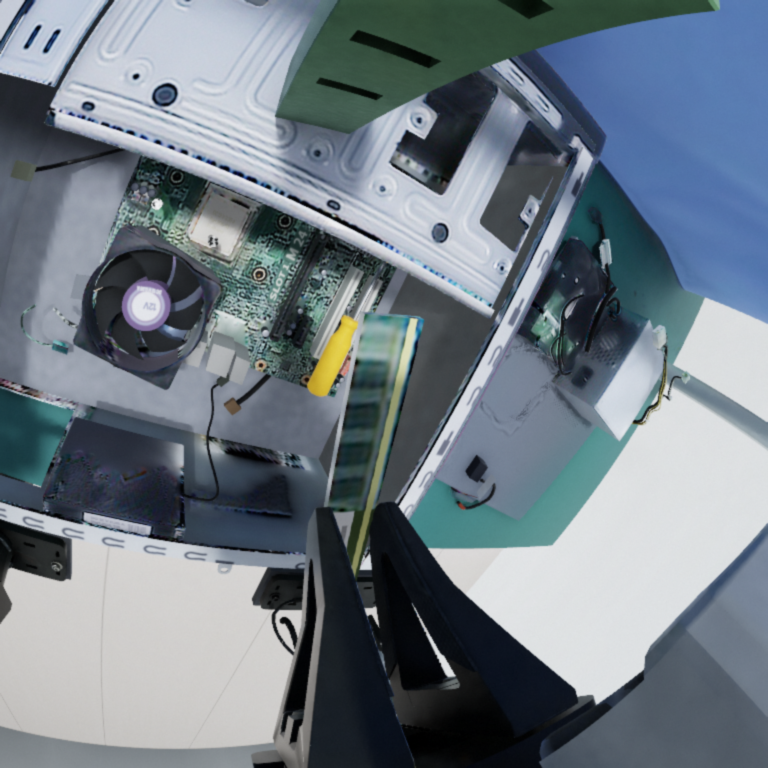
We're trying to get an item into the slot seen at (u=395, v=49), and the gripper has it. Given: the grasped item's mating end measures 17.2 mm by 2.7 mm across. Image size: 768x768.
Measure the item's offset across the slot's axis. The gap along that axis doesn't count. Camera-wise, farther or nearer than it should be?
Farther
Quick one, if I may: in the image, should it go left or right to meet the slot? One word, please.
left
